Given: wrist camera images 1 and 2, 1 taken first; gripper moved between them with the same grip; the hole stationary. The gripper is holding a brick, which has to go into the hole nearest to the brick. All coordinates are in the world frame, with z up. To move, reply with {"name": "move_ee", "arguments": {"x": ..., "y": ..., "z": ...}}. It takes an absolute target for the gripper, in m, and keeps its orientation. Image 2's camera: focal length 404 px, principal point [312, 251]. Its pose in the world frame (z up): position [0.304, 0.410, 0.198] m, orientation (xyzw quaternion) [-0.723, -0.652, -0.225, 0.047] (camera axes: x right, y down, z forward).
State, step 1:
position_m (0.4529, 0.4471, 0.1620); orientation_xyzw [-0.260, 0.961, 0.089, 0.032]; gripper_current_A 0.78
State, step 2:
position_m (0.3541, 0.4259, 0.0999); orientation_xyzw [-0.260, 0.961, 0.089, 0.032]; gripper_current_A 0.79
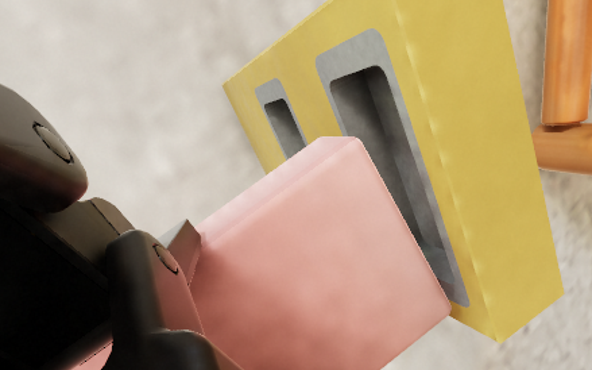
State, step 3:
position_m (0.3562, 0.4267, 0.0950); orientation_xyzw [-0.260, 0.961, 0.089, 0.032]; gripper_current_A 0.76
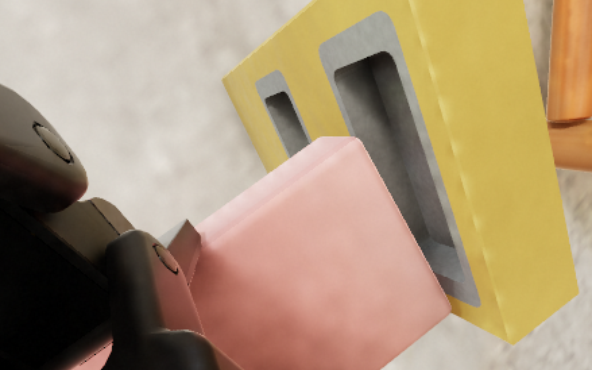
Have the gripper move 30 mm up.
{"name": "move_ee", "arguments": {"x": 0.3562, "y": 0.4267, "z": 0.1250}}
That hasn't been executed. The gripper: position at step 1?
(0.4529, 0.4471, 0.1620)
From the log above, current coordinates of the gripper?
(0.3562, 0.4267, 0.0950)
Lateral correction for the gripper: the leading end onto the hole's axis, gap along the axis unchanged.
{"name": "move_ee", "arguments": {"x": 0.3457, "y": 0.4222, "z": 0.0972}}
